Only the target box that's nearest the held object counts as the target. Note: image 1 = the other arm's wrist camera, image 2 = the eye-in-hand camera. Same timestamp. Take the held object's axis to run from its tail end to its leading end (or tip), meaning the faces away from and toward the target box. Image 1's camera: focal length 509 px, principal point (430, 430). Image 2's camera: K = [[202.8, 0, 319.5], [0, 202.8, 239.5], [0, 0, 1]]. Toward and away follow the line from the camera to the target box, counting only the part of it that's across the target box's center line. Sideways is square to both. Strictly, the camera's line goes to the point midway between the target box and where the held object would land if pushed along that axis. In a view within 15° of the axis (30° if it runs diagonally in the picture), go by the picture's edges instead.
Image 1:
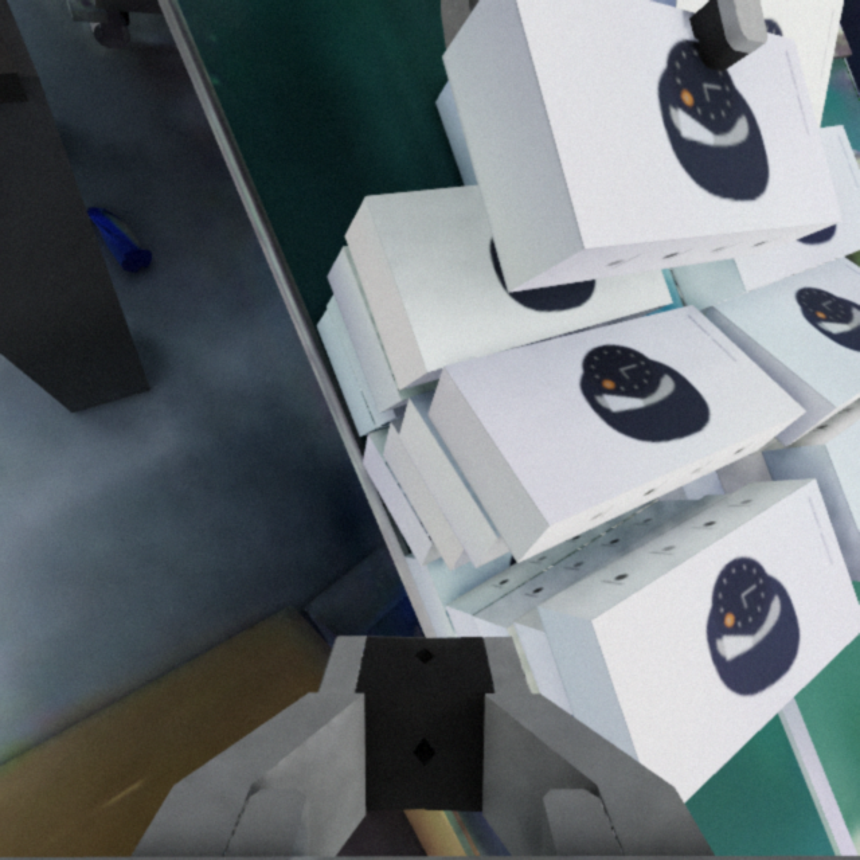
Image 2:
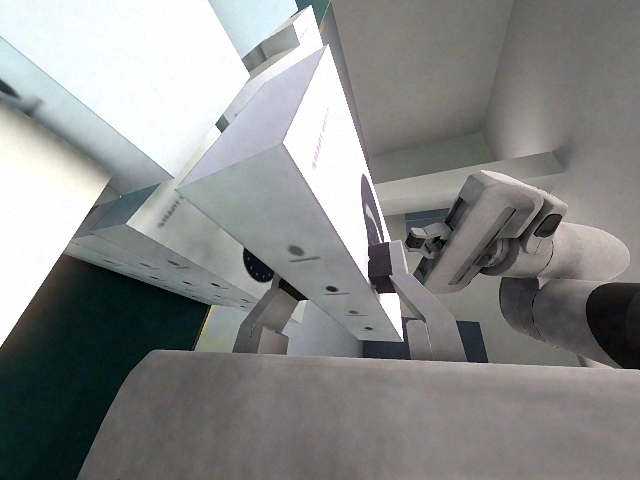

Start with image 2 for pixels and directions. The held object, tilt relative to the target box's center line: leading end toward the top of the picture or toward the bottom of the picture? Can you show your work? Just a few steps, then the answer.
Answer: Leading end at (323, 243)
30 mm back along its center line: (369, 235)
If it were straight, that would be at (370, 239)
The difference has a component of 4.0 px toward the top of the picture
At about 1.72 px/mm, that's 4.0 / 1.72 = 2.3 mm
Its tail end leans asin(2.3 / 30) = 4° that way, so its leading end points toward the bottom of the picture
So: Down

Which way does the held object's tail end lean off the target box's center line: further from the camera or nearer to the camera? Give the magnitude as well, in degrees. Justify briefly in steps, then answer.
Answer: If it were straight, the held object would be seen about 67° from end-on
It's seen about 66° from end-on
Its tail end leans 67 - 66 = 1° nearer to the camera, so its leading end points further from the camera
So: 1° nearer

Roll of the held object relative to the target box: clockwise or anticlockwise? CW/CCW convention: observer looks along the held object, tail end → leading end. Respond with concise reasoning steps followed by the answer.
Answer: Across its leading end, its midline runs from (314, 304) to (329, 201)
Matched to the target box, that would run from (315, 304) to (328, 200)
So it's rolled about 2° clockwise
So: Clockwise

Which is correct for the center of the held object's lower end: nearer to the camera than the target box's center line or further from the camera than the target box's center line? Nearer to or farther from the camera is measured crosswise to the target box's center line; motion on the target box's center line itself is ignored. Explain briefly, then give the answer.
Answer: Image 2: leading end at (323, 243), target box at (267, 246)
Image 1: leading end at (632, 175), target box at (540, 256)
Let g be the gap along the axis, d the offset away from image 2's camera, and s the offset downward in image 2
s ≈ 1.0 mm
In image 2 it looks 34.6 mm out along the axis: 0.79 g + 0.62 d = 34.6
In image 1 it looks 45.9 mm out along the axis: 0.71 g - 0.68 d - 0.19 s = 45.9
Solving: g = 53.3 mm, d = -12.1 mm
So: Nearer
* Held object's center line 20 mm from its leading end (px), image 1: (677, 145)
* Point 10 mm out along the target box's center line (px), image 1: (553, 246)
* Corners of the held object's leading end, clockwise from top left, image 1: (442, 56), (716, 94), (759, 254), (508, 292)
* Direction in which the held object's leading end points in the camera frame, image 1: [-0.48, 0.12, 0.87]
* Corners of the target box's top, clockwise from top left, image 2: (212, 122), (315, 254), (301, 324), (124, 223)
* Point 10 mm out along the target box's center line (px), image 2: (278, 246)
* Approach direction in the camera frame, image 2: [-0.91, 0.08, 0.40]
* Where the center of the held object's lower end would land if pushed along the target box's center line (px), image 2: (257, 249)
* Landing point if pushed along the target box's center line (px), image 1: (549, 239)
